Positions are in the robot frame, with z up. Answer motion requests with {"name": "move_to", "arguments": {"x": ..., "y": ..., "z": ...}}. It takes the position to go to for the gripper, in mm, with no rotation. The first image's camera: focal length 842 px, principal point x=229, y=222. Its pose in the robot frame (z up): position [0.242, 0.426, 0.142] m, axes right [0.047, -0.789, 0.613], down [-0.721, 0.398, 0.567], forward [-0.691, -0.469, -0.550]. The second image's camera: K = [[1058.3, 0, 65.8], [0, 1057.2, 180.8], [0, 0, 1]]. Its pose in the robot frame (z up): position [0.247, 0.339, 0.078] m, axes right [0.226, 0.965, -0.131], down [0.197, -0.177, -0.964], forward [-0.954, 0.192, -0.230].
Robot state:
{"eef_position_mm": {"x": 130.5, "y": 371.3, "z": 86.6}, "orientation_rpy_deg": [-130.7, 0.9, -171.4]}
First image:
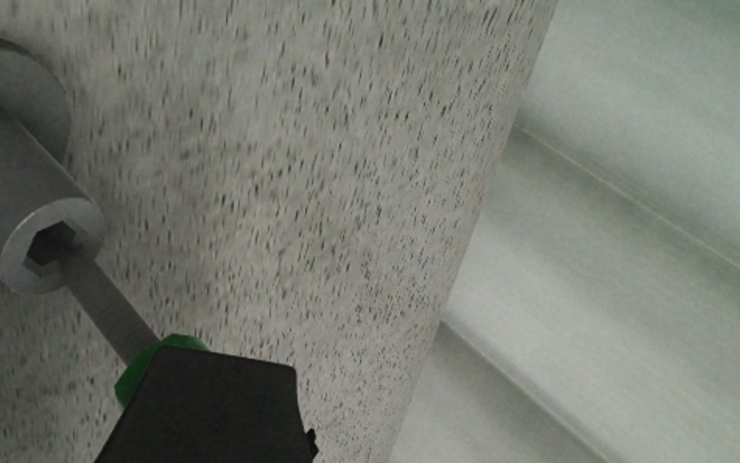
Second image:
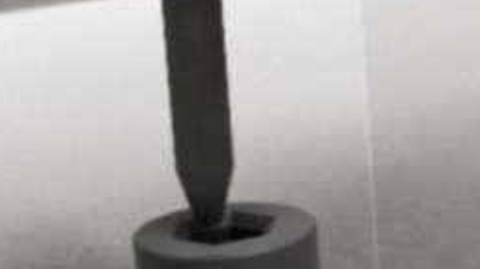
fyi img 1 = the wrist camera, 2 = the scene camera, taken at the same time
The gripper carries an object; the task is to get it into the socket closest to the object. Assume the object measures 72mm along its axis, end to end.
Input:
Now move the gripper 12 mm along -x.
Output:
{"name": "move_to", "arguments": {"x": 118.5, "y": 371.3, "z": 86.6}}
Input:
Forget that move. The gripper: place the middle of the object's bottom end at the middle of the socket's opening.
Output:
{"name": "move_to", "arguments": {"x": 131.8, "y": 372.5, "z": 86.2}}
